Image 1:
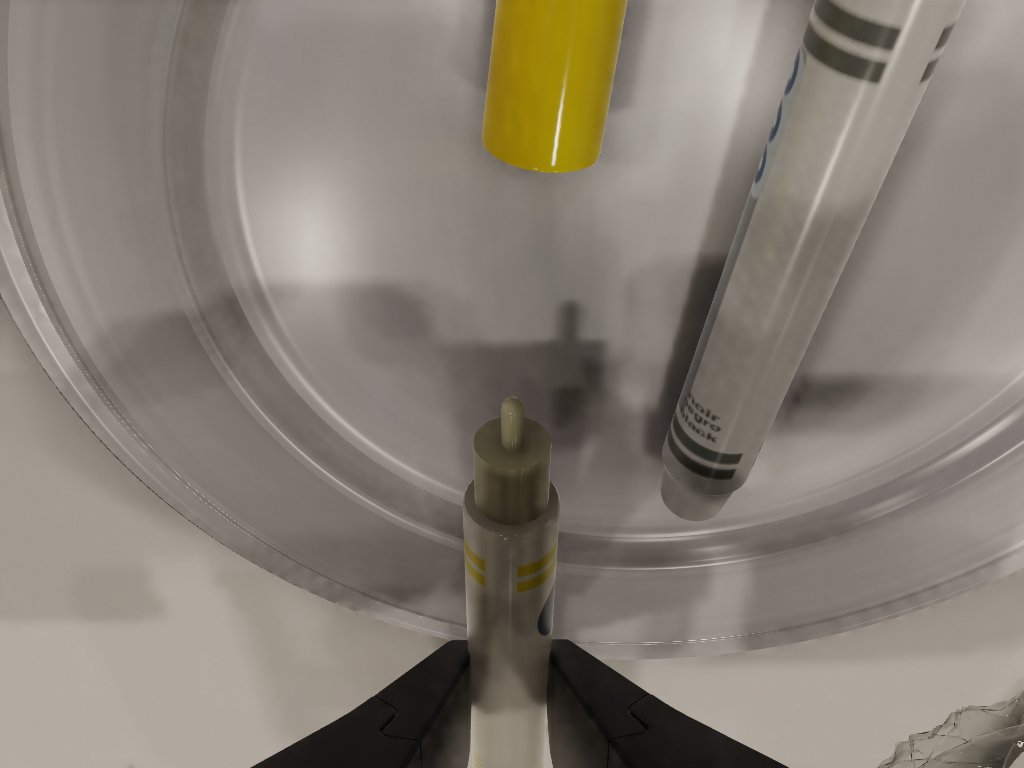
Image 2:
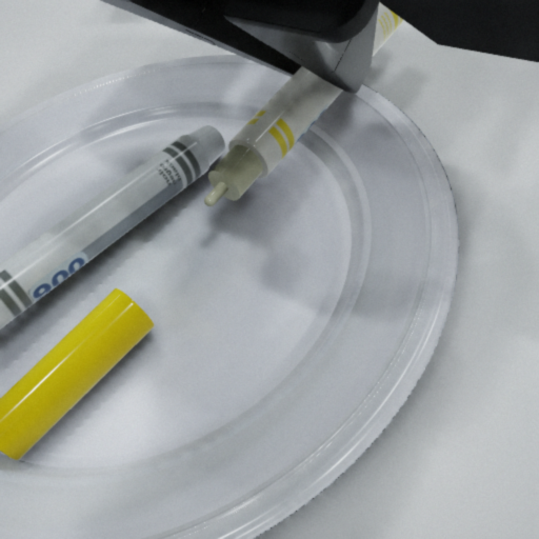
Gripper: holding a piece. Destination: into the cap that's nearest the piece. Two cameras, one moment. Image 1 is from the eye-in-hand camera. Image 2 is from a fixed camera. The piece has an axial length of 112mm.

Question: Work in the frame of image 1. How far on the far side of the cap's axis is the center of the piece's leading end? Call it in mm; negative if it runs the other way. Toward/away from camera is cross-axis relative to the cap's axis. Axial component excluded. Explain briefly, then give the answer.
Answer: Image 1: leading end at (513, 399), cap at (541, 145)
Image 2: leading end at (206, 204), cap at (134, 307)
Let g be the gap along the axis, d the offset away from image 1's camera, and s the offset to the right in image 1
s ≈ 1.1 mm
In image 1 it looks 33.1 mm out along the axis: 0.91 g - 0.41 d = 33.1
In image 2 it looks -6.4 mm across the axis (down is positive): 0.58 d - 0.82 s = -6.4
Solving: g = 32.1 mm, d = -9.5 mm
=> -9.5
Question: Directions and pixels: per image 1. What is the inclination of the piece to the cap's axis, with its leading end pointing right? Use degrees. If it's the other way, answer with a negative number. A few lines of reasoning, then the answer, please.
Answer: Leading end at (513, 399)
50 mm back along its center line: (509, 624)
If it were straight, that would be at (478, 628)
The difference has a component of 30.6 px right
At about 5.98 px/mm, that's 30.6 / 5.98 = 5.1 mm
Its tail end leans asin(5.1 / 50) = 6° that way, so its leading end points left
=> -6
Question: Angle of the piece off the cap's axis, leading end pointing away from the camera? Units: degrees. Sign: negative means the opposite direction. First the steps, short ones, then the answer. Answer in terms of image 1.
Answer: Leading end at (513, 399)
50 mm back along its center line: (509, 624)
If it were straight, that would be at (478, 628)
The difference has a component of 6.8 px away from the camera
At about 4.94 px/mm, that's 6.8 / 4.94 = 1.4 mm
Its tail end leans asin(1.4 / 50) = 2° that way, so its leading end points toward the camera
=> -2
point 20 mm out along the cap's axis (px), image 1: (521, 284)
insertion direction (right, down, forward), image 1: [0.11, -0.77, -0.62]
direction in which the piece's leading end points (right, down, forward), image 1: [0.01, -0.77, -0.64]
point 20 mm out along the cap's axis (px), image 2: (187, 256)
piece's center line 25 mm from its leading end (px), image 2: (260, 146)
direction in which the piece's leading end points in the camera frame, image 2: [-0.57, 0.72, -0.40]
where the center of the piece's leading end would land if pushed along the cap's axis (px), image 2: (119, 287)
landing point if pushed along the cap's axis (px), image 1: (545, 182)
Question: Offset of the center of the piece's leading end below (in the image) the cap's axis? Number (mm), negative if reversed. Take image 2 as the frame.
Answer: -6.5
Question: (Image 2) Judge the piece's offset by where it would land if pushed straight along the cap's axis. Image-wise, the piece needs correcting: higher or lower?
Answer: Lower
